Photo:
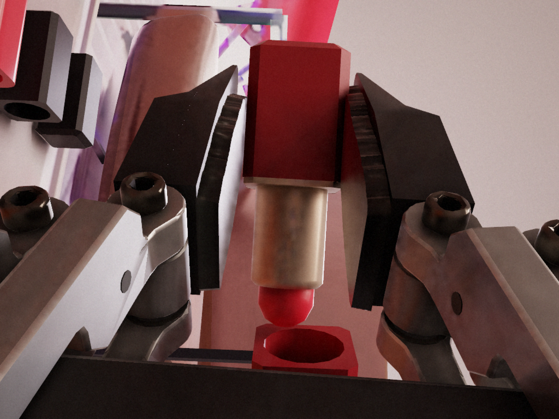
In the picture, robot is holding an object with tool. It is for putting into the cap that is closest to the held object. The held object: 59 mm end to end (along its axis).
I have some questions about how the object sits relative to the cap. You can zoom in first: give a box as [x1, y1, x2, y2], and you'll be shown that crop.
[120, 109, 430, 419]
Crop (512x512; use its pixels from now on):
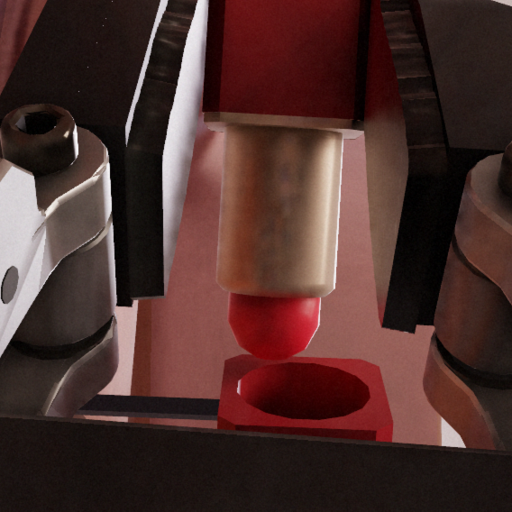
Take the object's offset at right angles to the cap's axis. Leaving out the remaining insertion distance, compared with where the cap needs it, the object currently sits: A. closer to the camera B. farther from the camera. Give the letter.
B
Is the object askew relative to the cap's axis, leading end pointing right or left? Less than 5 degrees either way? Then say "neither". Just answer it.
neither
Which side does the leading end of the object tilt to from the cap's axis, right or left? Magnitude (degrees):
Left, 1 degree
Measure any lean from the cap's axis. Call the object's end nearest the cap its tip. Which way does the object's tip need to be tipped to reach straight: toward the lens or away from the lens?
Away from the lens, by 14°.
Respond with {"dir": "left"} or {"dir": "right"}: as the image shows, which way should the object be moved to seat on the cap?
{"dir": "right"}
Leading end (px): [271, 357]
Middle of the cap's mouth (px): [303, 389]
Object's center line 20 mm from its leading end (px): [279, 203]
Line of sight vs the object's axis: 81 degrees
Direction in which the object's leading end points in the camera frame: [-0.06, 1.00, -0.03]
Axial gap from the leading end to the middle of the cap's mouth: 0.002 m
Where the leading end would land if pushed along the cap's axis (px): [270, 371]
